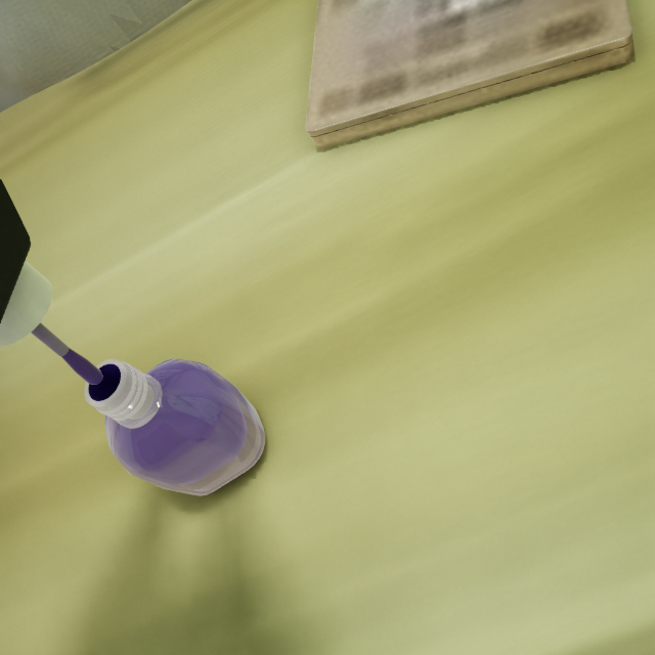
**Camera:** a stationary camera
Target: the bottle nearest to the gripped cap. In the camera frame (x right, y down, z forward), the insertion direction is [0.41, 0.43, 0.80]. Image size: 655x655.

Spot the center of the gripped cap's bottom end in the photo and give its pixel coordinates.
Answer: (97, 379)
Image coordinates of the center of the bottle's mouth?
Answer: (104, 382)
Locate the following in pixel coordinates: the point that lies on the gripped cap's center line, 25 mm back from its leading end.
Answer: (25, 318)
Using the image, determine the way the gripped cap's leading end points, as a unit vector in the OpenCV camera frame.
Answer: [0.34, 0.55, 0.76]
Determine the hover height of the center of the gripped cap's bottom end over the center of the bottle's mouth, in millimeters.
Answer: 2.1 mm
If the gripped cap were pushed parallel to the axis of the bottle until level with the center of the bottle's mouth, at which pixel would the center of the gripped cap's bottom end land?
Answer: (103, 382)
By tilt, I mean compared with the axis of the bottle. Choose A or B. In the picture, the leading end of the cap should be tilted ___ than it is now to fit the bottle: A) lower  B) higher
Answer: B
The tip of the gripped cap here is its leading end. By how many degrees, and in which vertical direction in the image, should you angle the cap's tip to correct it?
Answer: 8° up
